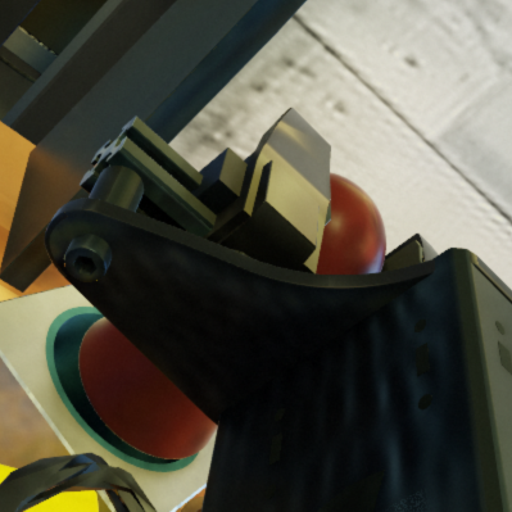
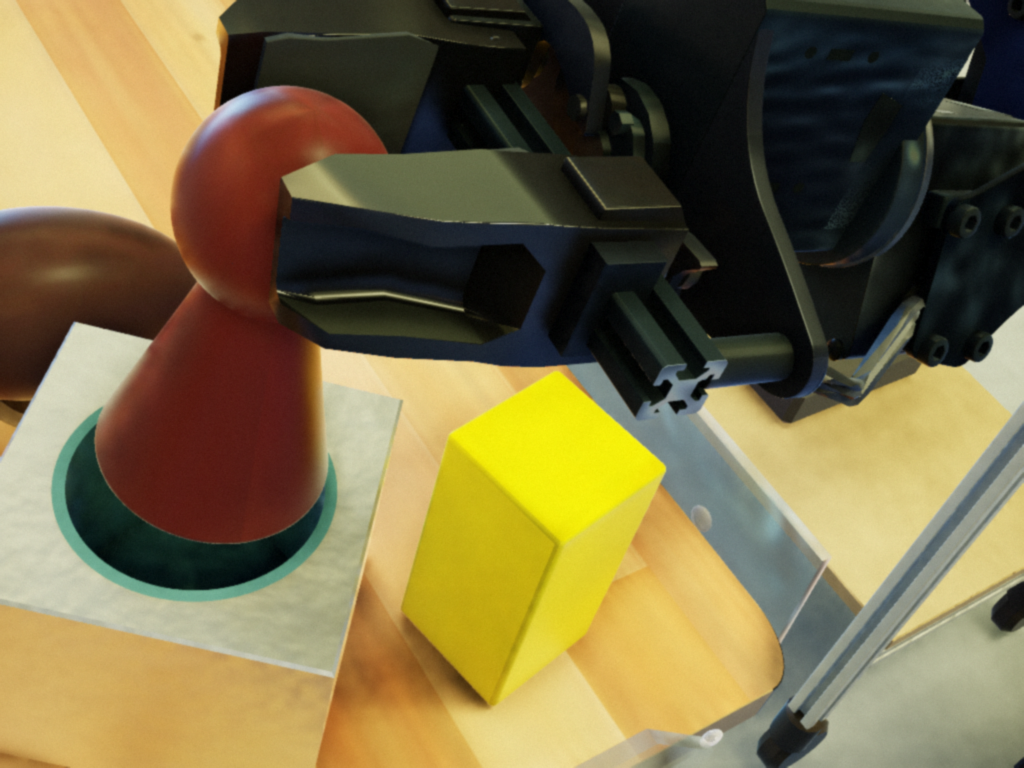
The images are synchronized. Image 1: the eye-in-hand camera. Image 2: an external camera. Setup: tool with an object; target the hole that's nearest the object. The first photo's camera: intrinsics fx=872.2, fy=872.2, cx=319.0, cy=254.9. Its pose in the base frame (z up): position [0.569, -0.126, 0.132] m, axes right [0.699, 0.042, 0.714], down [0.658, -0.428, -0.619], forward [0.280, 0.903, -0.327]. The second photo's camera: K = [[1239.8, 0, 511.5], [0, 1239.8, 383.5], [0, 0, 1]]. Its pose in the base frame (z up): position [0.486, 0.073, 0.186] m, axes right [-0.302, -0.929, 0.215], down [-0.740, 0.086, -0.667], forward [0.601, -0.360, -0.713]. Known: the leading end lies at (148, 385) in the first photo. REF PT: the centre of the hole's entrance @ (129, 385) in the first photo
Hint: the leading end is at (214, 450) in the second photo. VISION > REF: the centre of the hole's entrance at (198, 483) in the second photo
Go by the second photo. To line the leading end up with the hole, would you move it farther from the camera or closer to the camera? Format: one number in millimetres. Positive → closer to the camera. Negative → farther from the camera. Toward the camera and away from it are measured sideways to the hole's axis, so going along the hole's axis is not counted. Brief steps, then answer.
The second photo: leading end at (214, 450), hole at (198, 483)
The first photo: leading end at (148, 385), hole at (129, 385)
Let g be the gap along the axis, d the offset away from the second photo's camera, and s the offset to the right in the second photo
s ≈ 2.2 mm
In the second photo it looks 5.5 mm out along the axis: 0.61 g + 0.79 d - 0.01 s = 5.5
In the first photo it looks 3.2 mm out along the axis: 0.83 g + 0.04 d - 0.55 s = 3.2
Solving: g = 5.2 mm, d = 3.0 mm
Final answer: 3.0
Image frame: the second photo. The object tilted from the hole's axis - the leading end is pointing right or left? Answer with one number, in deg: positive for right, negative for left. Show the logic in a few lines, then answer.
Leading end at (214, 450)
50 mm back along its center line: (277, 235)
If it were straight, that would be at (229, 227)
The difference has a component of 48.3 px right
At about 7.24 px/mm, that's 48.3 / 7.24 = 6.7 mm
Its tail end leans asin(6.7 / 50) = 8° that way, so its leading end points left
Final answer: -8
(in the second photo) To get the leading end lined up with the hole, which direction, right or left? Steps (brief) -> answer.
Leading end at (214, 450), hole at (198, 483)
Gap along the axis ≈ 5.2 mm
Pushed straight in, it lands at (212, 469)
Its miss has a component of 13.3 px right
Scale that way ≈ 6.0 px/mm
Offset = 13.3 / 6.0 = 2.2 mm
Final answer: left
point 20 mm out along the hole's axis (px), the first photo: (184, 336)
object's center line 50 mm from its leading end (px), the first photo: (290, 263)
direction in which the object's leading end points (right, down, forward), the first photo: [-0.68, 0.58, 0.45]
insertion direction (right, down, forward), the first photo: [-0.71, 0.62, 0.33]
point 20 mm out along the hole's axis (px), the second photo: (203, 406)
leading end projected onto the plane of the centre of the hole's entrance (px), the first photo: (134, 398)
